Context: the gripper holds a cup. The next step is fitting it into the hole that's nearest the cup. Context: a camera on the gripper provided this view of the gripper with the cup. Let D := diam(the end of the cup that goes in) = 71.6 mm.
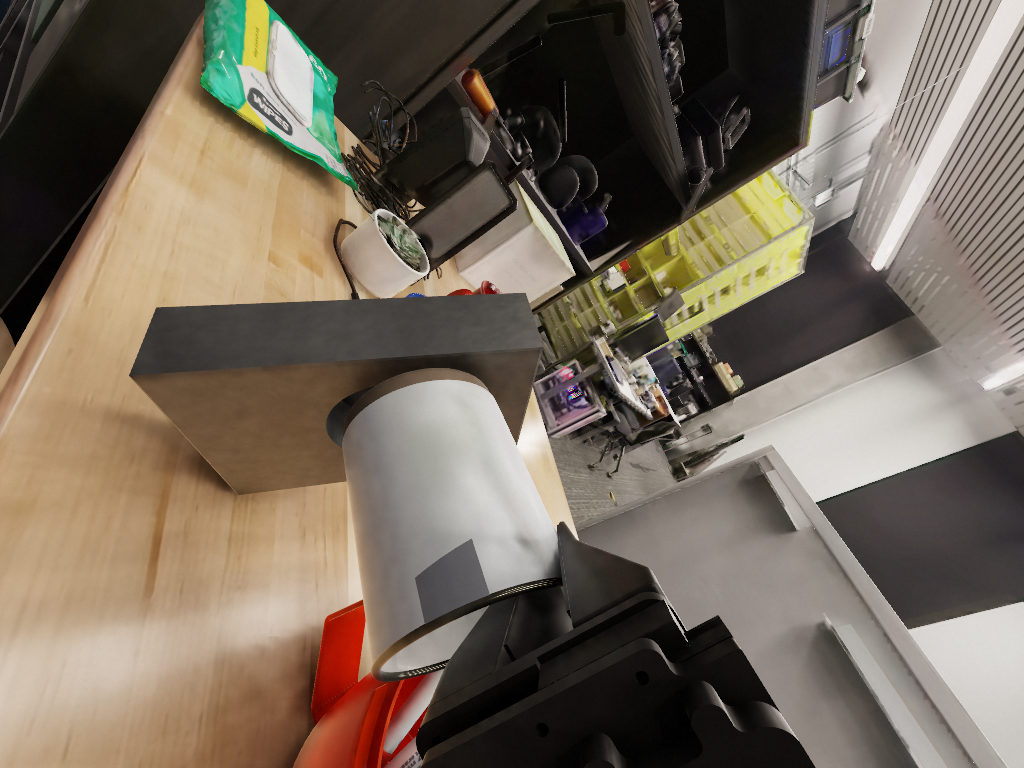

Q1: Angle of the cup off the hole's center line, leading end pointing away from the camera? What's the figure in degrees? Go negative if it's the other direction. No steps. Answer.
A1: 5
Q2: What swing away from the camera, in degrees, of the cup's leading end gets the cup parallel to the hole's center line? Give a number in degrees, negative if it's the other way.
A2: -5
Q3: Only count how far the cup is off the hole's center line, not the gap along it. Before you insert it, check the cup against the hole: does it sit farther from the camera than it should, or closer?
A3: Closer
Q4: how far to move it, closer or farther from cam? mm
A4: farther, 19.6 mm
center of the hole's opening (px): [401, 424]
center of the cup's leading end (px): [419, 416]
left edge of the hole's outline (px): [326, 431]
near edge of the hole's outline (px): [397, 381]
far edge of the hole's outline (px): [405, 458]
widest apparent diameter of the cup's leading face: 148 px
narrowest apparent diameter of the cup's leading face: 86 px
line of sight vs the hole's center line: 58 degrees
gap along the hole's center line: 9.0 mm
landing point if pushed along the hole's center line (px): [418, 401]
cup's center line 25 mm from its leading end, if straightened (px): [424, 464]
